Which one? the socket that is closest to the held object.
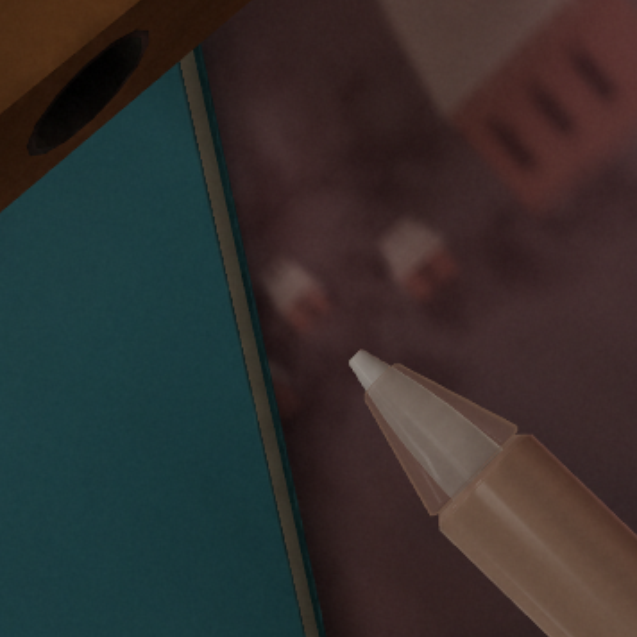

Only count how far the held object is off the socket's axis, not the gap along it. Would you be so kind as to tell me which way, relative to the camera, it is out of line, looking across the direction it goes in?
Away from the camera

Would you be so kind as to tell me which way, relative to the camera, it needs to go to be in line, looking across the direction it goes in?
Toward the camera

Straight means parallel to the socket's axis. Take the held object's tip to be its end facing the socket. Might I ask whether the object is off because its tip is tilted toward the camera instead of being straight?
No
